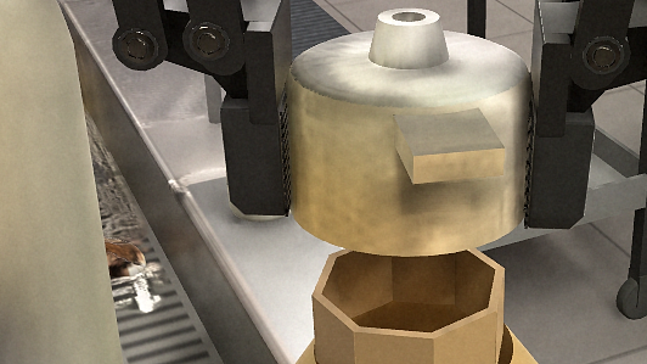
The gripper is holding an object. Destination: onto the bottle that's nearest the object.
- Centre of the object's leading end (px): (408, 207)
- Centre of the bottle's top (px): (409, 281)
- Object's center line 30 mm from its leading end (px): (408, 21)
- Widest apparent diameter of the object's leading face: 236 px
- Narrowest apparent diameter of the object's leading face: 101 px
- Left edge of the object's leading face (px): (290, 208)
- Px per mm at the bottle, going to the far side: 3.5
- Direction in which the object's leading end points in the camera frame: [0.00, 0.91, 0.40]
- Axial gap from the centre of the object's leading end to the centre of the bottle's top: 12.5 mm
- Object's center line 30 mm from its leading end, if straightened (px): (405, 26)
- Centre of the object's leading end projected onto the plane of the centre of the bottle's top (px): (410, 274)
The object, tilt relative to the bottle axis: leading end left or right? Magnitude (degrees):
Left, 1°
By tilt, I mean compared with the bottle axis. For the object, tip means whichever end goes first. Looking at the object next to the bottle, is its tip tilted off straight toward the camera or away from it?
Its tip is tilted off toward the camera.
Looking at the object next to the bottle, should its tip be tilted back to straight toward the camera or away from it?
Its tip should be tilted back away from the camera.
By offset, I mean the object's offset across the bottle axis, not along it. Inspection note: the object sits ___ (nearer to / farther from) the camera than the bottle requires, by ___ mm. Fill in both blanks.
Farther from, 1.9 mm
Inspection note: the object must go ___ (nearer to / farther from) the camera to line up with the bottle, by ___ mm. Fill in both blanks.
Nearer to, 1.9 mm
